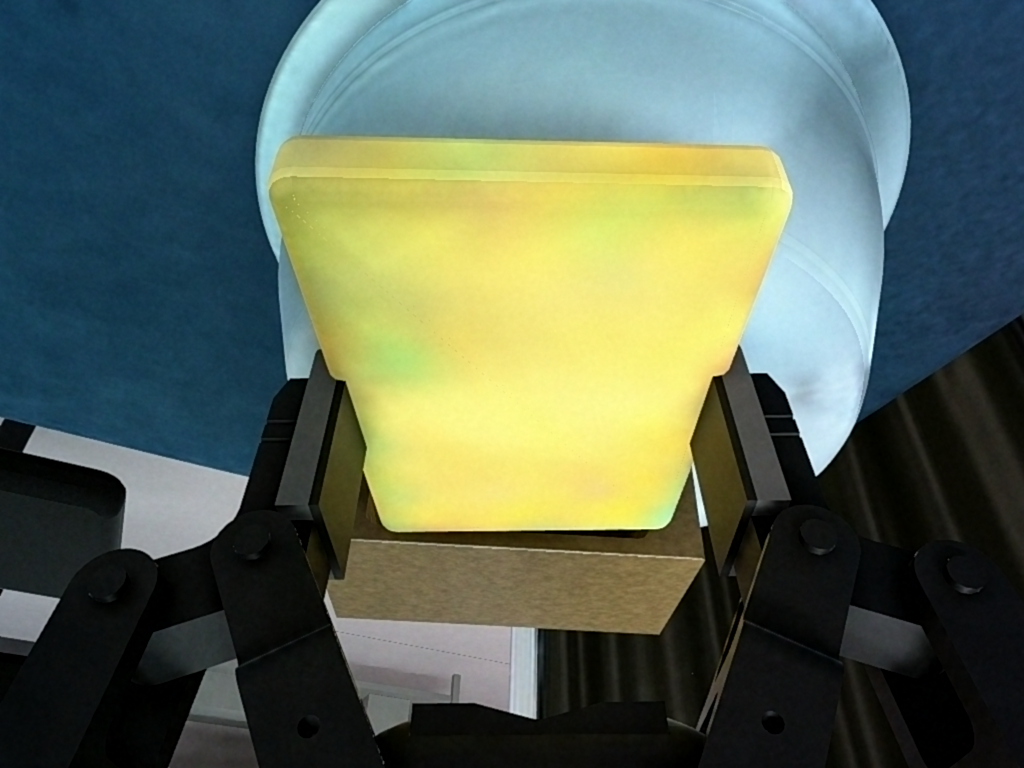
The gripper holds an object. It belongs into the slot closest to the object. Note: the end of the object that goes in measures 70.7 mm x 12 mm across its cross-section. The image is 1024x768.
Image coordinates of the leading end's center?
(525, 512)
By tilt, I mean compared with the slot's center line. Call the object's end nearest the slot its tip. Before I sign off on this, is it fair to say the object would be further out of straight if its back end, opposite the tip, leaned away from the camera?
No
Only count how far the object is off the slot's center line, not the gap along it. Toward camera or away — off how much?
3.4 mm toward the camera.
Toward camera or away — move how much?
3.4 mm away from the camera.
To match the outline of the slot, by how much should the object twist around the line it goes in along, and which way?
Clockwise, 2°.
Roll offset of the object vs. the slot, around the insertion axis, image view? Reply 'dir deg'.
ccw 2
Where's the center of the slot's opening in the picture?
(508, 507)
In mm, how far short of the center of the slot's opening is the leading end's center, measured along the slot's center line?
4.9 mm
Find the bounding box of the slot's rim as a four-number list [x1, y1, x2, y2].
[364, 476, 650, 539]
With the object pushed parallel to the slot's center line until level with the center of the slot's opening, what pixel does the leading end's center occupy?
(523, 521)
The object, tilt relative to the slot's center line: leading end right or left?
Right
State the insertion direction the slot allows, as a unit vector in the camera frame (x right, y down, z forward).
[-0.06, 0.62, 0.79]
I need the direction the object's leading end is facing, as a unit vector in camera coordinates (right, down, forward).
[0.00, 0.60, 0.80]
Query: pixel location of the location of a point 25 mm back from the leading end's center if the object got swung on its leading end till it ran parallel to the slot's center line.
(533, 458)
